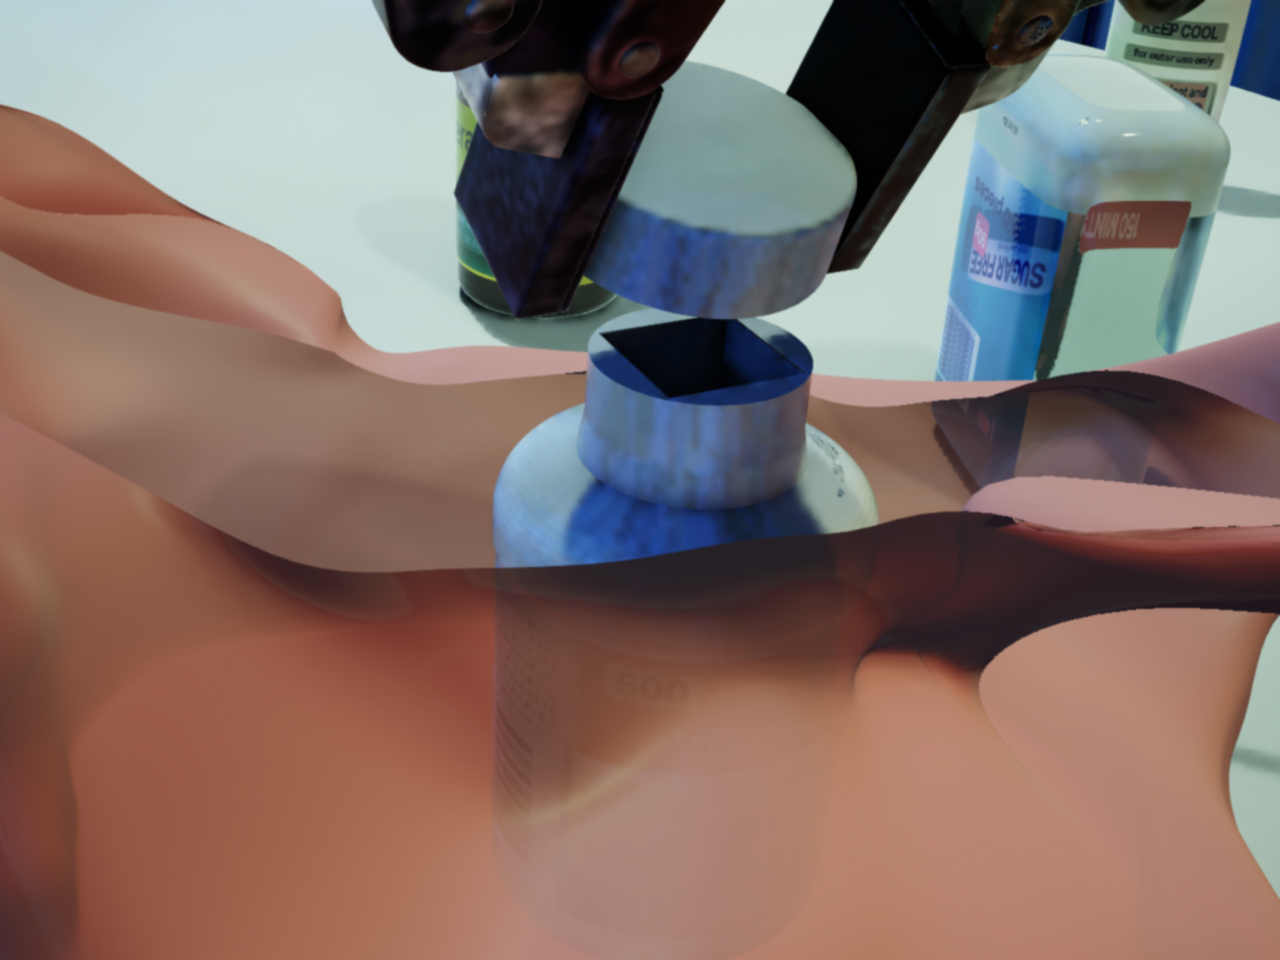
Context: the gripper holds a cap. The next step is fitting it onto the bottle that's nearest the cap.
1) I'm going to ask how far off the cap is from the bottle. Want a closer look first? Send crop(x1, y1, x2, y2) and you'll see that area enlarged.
crop(310, 20, 910, 620)
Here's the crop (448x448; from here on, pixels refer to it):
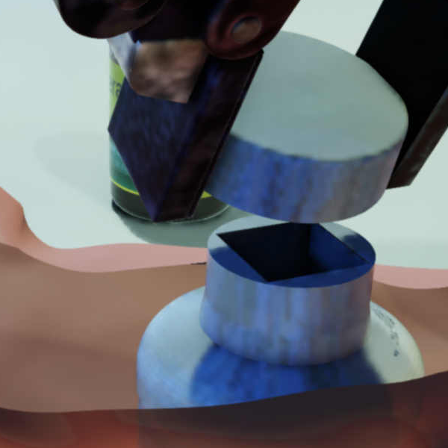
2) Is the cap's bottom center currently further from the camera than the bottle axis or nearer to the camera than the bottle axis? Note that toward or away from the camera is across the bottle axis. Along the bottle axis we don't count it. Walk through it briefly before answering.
Bottom at (277, 150), bottle at (291, 248)
Gap along the axis ≈ 20.7 mm
Pushed straight on, it lands at (268, 258)
Its miss has a component of 12.5 px nearer to the camera
Scale that way ≈ 2.41 px/mm
Offset = 12.5 / 2.41 = 5.2 mm
Final answer: nearer
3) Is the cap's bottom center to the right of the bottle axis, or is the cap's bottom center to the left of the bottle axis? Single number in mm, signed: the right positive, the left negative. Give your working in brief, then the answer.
Bottom at (277, 150), bottle at (291, 248)
Gap along the axis ≈ 20.7 mm
Pushed straight on, it lands at (268, 258)
Its miss has a component of 21.9 px to the left
Scale that way ≈ 5.5 px/mm
Offset = 21.9 / 5.5 = 4.0 mm
Final answer: -4.0
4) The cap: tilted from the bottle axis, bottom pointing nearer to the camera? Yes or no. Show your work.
If it were straight, the cap would be seen about 69° from end-on
It's seen about 57° from end-on
Its top leans 69 - 57 = 12° nearer to the camera, so its bottom points further from the camera
Final answer: no
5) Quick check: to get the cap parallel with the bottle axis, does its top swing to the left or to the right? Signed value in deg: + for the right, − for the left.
-10
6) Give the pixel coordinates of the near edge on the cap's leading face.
(266, 217)
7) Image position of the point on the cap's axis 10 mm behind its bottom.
(291, 100)
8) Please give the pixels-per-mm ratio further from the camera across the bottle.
2.4
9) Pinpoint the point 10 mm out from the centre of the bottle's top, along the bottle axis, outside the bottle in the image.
(296, 198)
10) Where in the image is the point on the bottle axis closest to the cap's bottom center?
(300, 141)
